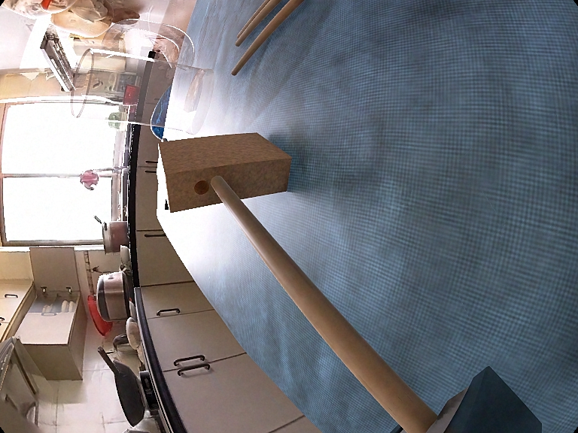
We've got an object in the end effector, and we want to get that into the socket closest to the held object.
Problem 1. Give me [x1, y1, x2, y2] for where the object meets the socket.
[160, 120, 260, 220]
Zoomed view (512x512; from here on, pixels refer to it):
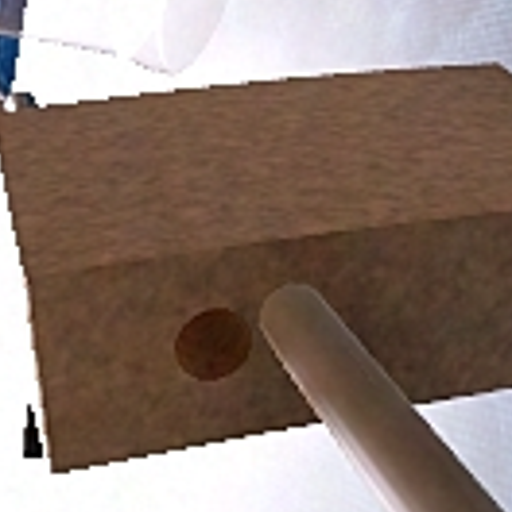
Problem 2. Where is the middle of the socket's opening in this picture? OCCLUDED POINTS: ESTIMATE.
(213,345)
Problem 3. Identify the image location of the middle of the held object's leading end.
(288,310)
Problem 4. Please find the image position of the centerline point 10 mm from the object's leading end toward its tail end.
(335,373)
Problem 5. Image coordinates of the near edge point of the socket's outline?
(195,314)
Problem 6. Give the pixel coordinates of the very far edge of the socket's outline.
(231,374)
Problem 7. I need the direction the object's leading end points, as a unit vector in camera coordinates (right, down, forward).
[-0.55, -0.55, 0.63]
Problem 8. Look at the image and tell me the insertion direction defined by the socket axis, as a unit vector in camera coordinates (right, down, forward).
[-0.51, -0.55, 0.66]
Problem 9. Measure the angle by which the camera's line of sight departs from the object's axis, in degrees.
33.8
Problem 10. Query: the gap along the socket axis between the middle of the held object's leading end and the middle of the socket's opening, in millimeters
6.6
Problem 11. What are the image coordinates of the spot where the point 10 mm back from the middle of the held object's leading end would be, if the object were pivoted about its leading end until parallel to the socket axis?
(328,373)
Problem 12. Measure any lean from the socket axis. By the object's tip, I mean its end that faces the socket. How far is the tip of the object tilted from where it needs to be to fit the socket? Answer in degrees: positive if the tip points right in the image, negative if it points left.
-2.4°
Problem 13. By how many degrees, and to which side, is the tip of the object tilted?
2.4° to the left
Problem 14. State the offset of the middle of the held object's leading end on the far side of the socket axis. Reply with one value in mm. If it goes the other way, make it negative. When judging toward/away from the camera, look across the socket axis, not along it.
-3.3
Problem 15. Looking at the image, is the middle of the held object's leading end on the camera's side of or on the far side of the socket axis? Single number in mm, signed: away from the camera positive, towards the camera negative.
-3.3
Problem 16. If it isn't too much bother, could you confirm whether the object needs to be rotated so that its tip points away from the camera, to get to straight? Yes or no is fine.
Yes
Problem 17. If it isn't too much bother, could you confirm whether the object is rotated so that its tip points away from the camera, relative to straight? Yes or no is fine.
No
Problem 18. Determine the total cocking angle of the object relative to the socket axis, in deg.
3.2
